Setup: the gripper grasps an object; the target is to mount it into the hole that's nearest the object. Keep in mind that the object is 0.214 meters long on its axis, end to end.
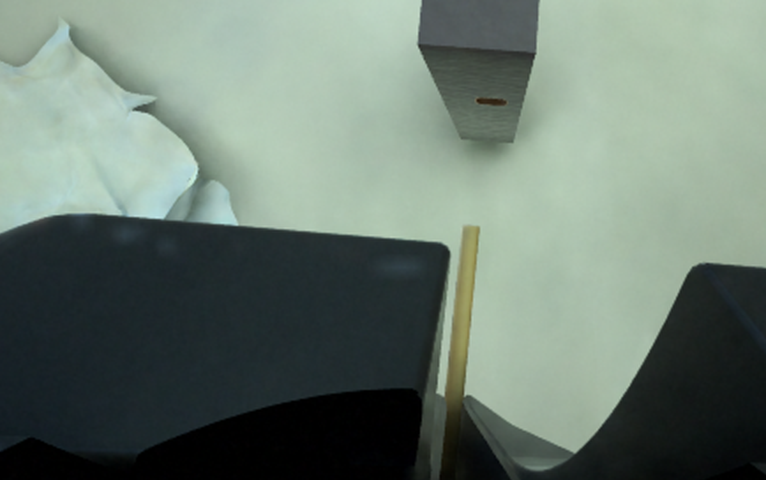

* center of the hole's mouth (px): [491, 101]
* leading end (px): [471, 225]
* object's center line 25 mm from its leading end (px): [460, 334]
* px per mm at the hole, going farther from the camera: 0.9
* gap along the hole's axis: 31 mm
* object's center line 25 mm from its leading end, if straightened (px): [462, 335]
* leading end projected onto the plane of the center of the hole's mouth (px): [480, 98]
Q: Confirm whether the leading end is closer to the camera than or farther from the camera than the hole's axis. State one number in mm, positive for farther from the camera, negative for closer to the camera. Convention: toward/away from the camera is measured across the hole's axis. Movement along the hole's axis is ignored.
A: -3
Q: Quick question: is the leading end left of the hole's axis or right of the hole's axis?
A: left
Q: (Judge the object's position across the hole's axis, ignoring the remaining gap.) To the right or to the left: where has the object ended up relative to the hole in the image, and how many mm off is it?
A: To the left, 3 mm
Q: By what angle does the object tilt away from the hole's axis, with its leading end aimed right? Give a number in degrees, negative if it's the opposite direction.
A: 1
